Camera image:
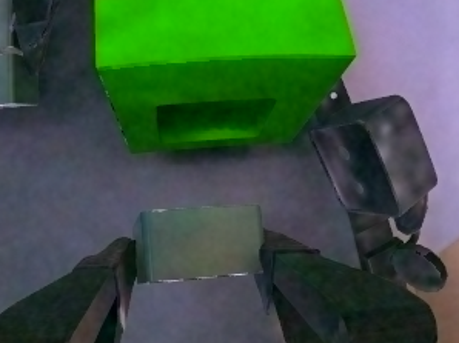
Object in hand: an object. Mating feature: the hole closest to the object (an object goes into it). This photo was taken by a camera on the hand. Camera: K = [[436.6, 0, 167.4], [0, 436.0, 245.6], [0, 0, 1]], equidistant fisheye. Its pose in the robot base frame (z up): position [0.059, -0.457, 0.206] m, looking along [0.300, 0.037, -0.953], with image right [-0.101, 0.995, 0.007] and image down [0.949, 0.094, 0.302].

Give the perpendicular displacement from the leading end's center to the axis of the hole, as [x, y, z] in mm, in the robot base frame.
[-3.1, 9.9, 3.0]
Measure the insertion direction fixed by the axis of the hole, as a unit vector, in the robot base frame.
[-0.91, -0.17, -0.38]
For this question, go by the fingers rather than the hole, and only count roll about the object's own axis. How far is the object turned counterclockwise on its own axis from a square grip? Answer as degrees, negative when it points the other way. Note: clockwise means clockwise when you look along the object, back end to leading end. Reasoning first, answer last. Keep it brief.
Across its leading end, its midline runs from (135, 219) to (243, 213)
Square in the fingers, that would run from (135, 221) to (245, 211)
So it's rolled about 10° clockwise
=> -10
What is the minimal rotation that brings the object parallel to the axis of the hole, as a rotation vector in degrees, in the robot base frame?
[0, 0, -1]
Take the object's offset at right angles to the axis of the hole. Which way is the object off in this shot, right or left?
It's off to the left.
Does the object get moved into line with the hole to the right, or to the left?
right
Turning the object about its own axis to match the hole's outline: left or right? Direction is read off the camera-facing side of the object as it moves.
Left
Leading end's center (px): (190, 216)
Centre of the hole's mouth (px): (212, 122)
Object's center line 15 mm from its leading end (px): (195, 260)
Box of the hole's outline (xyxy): [153, 98, 278, 143]
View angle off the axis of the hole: 70 degrees
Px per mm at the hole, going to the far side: 1.0
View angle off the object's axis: 82 degrees
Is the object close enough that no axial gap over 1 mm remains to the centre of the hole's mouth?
No
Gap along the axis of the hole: 31.4 mm
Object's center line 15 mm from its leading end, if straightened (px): (194, 260)
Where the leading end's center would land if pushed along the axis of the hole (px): (182, 128)
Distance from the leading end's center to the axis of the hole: 10.8 mm
